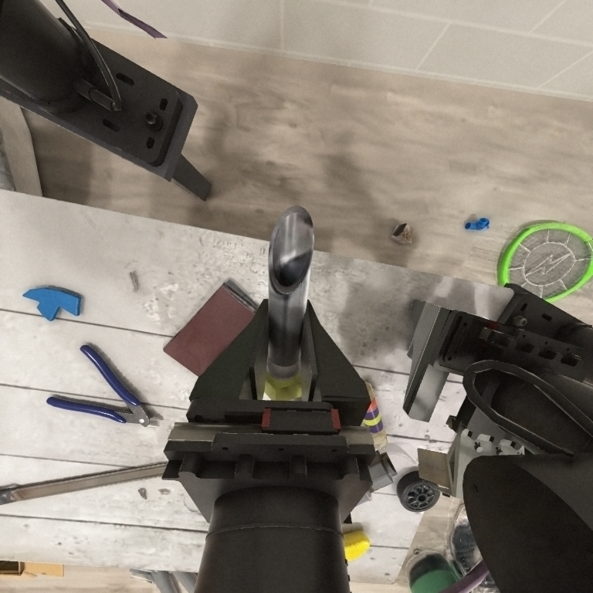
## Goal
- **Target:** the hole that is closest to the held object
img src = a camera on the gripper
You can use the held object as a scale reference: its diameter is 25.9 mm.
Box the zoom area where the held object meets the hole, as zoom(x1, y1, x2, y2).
zoom(220, 220, 390, 390)
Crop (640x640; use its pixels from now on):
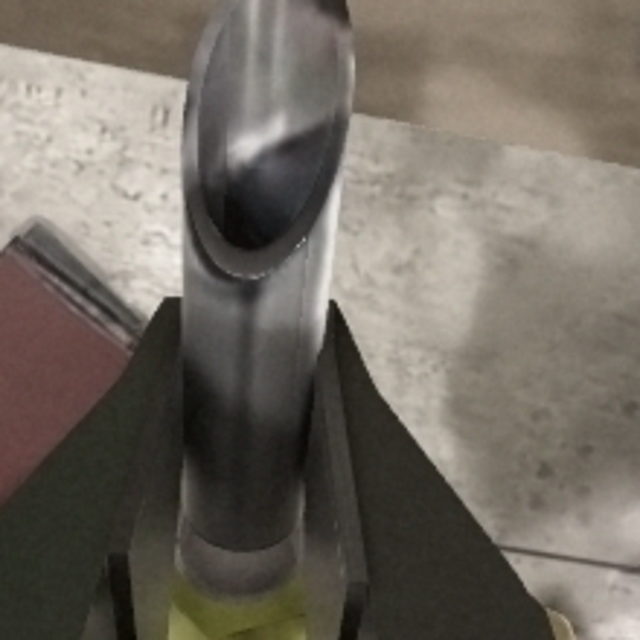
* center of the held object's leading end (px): (243, 502)
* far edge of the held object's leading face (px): (246, 458)
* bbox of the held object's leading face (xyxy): [182, 458, 302, 552]
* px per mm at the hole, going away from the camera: 4.0
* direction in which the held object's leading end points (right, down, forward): [-0.07, 0.83, 0.55]
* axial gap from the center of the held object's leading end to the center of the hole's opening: 16 mm
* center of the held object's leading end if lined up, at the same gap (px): (242, 502)
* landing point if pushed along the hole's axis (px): (240, 538)
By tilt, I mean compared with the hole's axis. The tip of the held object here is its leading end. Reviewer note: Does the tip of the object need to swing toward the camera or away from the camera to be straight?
The tip needs to swing 11° away from the camera.
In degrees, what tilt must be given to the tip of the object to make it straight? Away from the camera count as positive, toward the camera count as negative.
+11°
